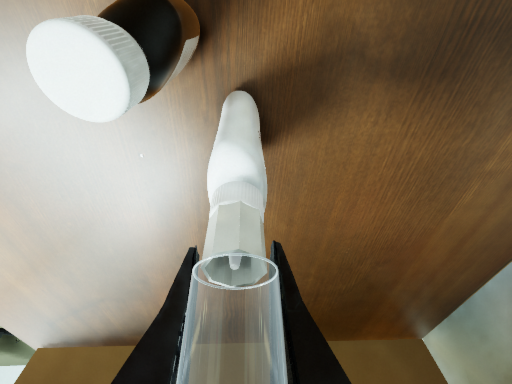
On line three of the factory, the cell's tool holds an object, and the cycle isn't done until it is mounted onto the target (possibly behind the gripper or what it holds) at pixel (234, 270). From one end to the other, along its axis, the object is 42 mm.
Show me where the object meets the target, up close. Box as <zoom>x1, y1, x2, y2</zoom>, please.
<zoom>130, 164, 350, 384</zoom>
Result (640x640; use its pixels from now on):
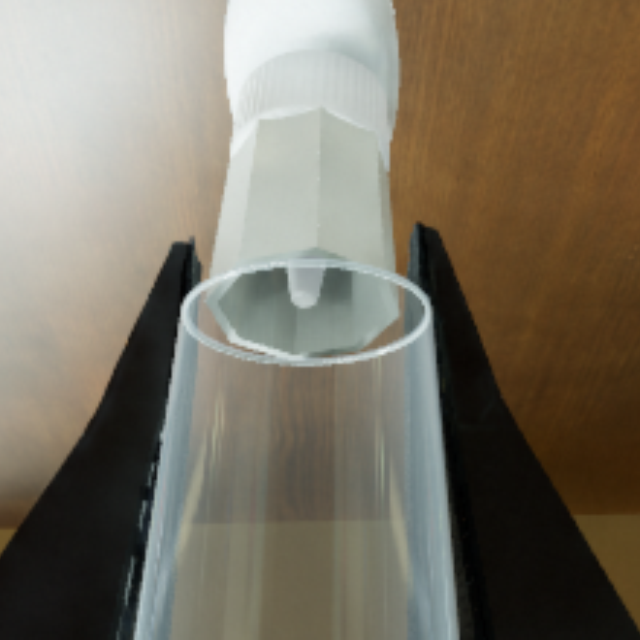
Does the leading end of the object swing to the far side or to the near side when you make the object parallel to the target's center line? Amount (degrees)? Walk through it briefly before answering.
If it were straight, the object would be seen about 57° from end-on
It's seen about 67° from end-on
Its tail end leans 67 - 57 = 10° to the far side, so its leading end points to the near side
Answer: 10° to the far side
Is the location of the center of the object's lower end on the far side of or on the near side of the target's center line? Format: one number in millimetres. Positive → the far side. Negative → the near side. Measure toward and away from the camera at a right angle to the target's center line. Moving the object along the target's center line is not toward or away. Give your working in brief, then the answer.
Leading end at (308, 316), target at (304, 308)
Gap along the axis ≈ 3.5 mm
Pushed straight on, it lands at (309, 292)
Its miss has a component of 16.5 px to the near side
Scale that way ≈ 4.53 px/mm
Offset = 16.5 / 4.53 = 3.6 mm
Answer: -3.6
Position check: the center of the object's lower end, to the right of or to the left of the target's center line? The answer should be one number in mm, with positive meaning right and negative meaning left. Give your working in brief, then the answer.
Leading end at (308, 316), target at (304, 308)
Gap along the axis ≈ 3.5 mm
Pushed straight on, it lands at (309, 292)
Its miss has a component of 4.3 px right
Scale that way ≈ 7.67 px/mm
Offset = 4.3 / 7.67 = 0.6 mm
Answer: 0.6
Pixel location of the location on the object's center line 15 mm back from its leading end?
(304, 448)
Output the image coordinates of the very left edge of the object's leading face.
(181, 315)
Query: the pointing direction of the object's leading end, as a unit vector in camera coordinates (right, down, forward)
[-0.03, -0.75, 0.66]
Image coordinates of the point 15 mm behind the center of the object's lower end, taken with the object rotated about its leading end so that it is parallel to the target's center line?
(303, 439)
